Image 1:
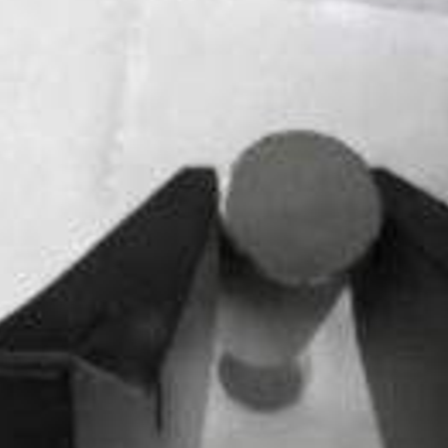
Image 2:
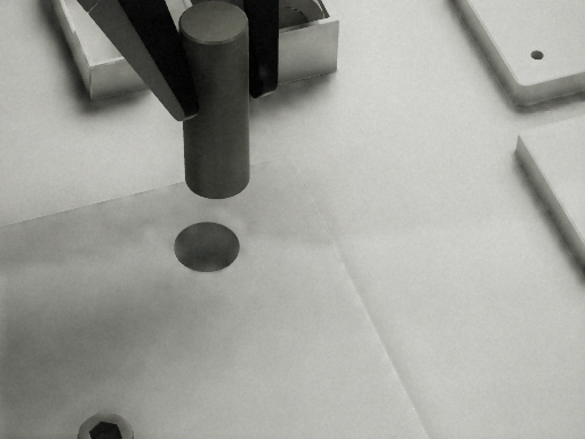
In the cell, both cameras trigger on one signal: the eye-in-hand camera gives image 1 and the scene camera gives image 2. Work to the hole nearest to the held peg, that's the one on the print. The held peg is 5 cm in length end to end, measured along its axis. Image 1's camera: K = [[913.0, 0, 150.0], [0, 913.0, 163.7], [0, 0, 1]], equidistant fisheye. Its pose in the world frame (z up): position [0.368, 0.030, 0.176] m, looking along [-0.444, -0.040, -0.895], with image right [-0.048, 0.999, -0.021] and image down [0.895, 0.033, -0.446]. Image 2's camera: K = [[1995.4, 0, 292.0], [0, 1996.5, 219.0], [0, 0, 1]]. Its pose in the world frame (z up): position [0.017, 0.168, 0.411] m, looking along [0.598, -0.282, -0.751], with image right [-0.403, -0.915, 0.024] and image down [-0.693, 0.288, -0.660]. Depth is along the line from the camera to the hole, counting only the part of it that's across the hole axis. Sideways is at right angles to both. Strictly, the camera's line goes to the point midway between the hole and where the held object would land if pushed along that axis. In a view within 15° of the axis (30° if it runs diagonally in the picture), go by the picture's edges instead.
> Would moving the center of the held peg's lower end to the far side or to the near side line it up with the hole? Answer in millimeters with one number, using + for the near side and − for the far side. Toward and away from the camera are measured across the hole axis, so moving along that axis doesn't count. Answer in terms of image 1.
+0.3
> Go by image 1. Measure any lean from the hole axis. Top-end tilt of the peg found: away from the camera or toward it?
The top end is tilted 5° toward the camera.
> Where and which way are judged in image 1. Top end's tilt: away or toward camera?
toward
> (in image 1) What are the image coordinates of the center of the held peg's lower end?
(264, 314)
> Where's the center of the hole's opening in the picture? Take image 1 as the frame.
(265, 364)
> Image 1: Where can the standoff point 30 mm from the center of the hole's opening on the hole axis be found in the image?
(285, 314)
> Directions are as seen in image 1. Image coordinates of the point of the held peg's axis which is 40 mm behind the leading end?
(292, 233)
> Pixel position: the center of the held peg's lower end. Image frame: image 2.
(217, 178)
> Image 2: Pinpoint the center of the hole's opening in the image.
(206, 246)
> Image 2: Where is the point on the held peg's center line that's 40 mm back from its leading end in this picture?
(214, 53)
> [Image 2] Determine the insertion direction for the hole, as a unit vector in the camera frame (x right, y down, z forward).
[-0.02, 0.66, 0.75]
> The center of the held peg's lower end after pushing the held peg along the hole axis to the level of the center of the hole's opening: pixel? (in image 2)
(217, 246)
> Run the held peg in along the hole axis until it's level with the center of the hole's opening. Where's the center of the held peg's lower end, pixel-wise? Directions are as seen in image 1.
(250, 357)
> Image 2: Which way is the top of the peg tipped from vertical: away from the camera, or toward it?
away
